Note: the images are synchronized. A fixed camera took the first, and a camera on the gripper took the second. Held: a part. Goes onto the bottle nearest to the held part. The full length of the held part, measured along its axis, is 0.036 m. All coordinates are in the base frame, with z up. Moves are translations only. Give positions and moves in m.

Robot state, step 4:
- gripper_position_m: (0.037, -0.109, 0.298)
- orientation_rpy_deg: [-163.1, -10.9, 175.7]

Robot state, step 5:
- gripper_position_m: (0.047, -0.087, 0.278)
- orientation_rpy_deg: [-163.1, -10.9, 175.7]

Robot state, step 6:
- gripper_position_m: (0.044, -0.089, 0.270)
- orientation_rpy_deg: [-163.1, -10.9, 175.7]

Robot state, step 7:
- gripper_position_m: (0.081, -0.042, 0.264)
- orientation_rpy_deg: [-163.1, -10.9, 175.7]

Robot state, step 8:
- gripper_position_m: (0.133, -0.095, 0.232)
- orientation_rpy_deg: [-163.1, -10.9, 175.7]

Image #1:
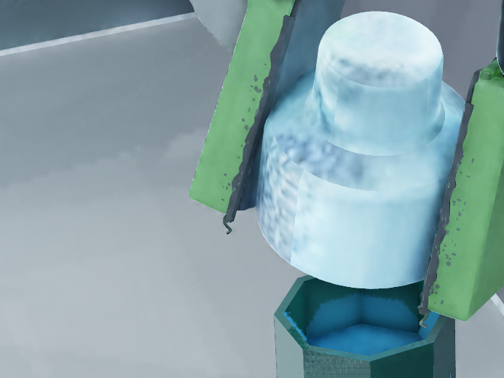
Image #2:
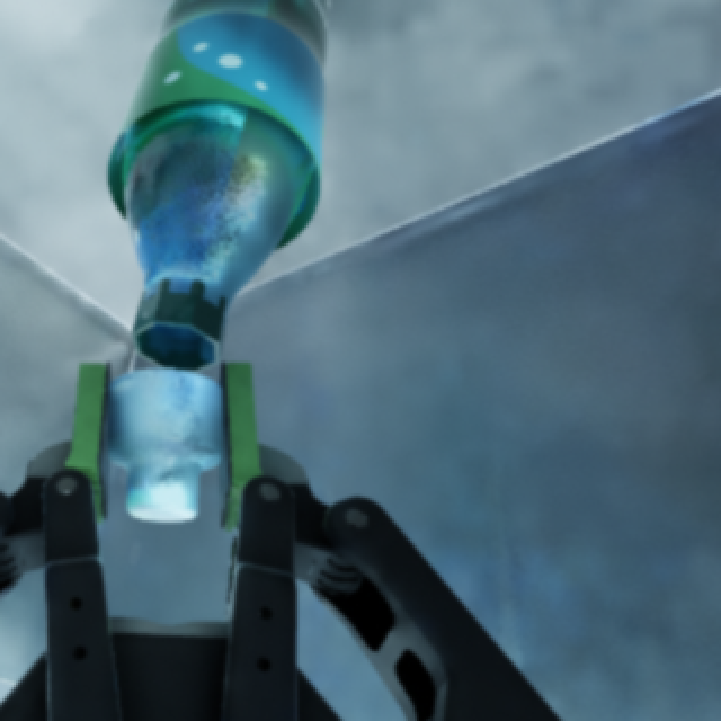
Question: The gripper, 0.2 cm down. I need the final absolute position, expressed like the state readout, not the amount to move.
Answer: (0.133, -0.095, 0.230)
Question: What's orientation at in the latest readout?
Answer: [-163.1, -10.9, 175.7]
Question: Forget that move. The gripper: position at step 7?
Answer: (0.081, -0.042, 0.264)
